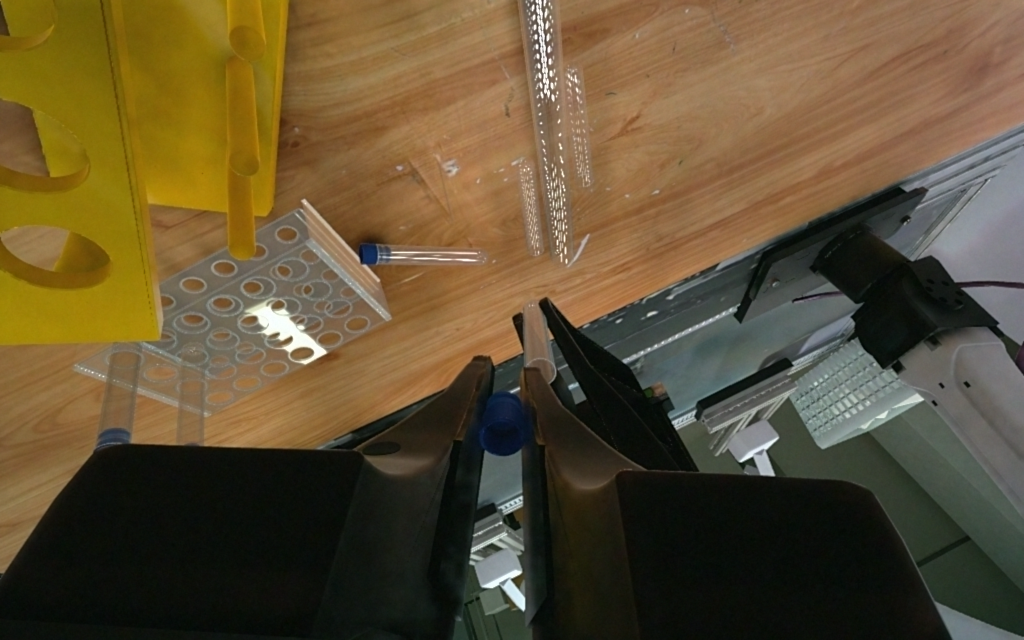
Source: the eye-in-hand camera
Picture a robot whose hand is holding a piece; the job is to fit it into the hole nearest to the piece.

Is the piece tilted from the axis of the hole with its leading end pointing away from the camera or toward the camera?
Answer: toward

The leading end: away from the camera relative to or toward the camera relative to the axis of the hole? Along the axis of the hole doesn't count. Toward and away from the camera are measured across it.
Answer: toward

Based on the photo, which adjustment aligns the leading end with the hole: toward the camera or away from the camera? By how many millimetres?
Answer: away, 5 mm
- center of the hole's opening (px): [540, 372]
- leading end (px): [504, 403]
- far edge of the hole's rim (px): [540, 385]
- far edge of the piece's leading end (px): [505, 418]
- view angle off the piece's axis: 34.1 degrees
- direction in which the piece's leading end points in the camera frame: [0.02, -0.39, 0.92]
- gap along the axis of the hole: 30 mm
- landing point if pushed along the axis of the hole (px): [506, 360]
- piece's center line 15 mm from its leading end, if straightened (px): [503, 432]
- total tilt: 2.4 degrees
